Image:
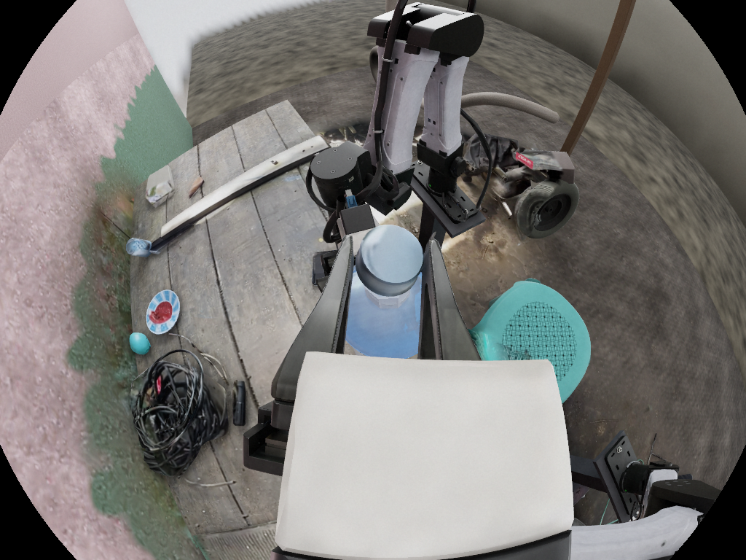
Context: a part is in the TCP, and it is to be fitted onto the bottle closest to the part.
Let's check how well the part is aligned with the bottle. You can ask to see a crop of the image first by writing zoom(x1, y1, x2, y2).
zoom(350, 200, 450, 300)
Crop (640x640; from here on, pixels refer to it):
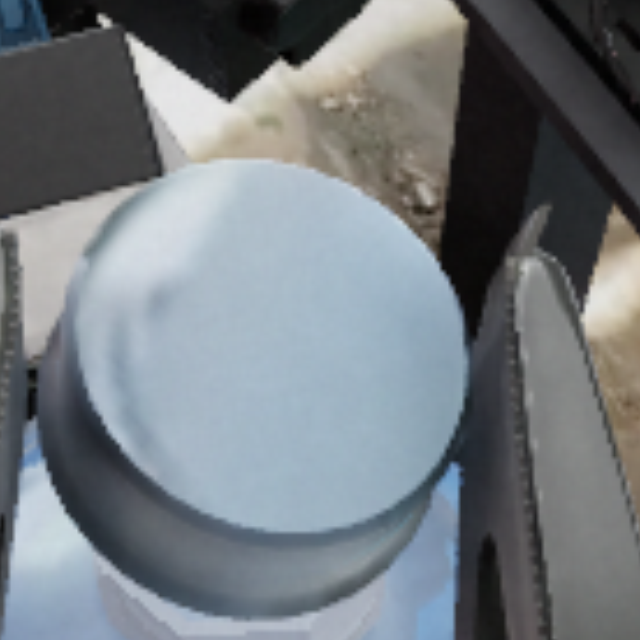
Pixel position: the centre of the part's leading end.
(238, 423)
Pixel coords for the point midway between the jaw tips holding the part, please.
(259, 269)
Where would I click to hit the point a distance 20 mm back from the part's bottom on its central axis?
(290, 338)
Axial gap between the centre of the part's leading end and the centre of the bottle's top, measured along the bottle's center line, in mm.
13.5 mm
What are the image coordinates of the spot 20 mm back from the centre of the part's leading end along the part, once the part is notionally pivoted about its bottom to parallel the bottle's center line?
(231, 296)
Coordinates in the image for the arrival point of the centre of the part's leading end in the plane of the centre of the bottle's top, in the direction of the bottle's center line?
(243, 492)
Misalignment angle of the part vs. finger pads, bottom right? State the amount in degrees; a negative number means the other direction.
-7
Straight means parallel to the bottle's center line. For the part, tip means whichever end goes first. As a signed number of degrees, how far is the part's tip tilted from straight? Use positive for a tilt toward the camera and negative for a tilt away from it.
-10°
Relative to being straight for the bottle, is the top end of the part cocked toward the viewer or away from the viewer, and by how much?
Toward the viewer, 10°
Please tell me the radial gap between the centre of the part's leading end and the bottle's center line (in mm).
0.4 mm
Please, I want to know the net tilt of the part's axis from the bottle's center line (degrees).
15 degrees
